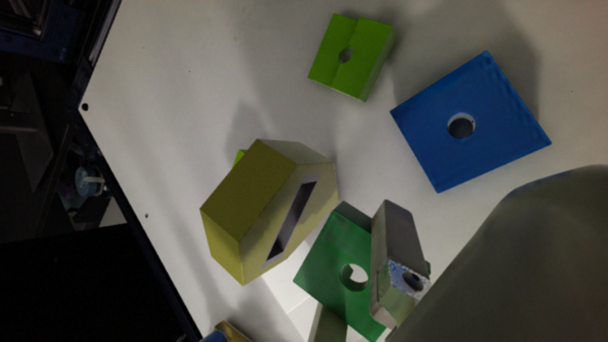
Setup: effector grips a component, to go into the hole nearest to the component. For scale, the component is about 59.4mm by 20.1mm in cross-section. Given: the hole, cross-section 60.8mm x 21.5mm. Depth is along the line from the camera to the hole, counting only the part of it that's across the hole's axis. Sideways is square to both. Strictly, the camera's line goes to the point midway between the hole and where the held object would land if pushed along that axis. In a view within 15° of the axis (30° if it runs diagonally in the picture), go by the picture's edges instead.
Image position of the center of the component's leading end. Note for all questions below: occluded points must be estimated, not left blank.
(317,240)

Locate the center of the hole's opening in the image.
(291,221)

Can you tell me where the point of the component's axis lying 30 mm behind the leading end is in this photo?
(357,269)

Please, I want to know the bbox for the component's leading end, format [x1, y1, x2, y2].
[292, 199, 343, 281]

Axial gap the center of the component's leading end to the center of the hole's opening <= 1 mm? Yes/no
No

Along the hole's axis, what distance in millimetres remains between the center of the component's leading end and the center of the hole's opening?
22.4 mm

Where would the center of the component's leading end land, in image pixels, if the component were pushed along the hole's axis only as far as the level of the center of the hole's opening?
(291,221)

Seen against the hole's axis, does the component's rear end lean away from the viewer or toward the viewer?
Away

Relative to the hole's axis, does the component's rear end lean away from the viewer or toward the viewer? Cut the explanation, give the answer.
Away

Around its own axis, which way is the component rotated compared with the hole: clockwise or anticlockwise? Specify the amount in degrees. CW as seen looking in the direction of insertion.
Anticlockwise, 3 degrees

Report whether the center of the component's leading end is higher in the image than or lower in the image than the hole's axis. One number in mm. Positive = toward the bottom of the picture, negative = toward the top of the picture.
0.4
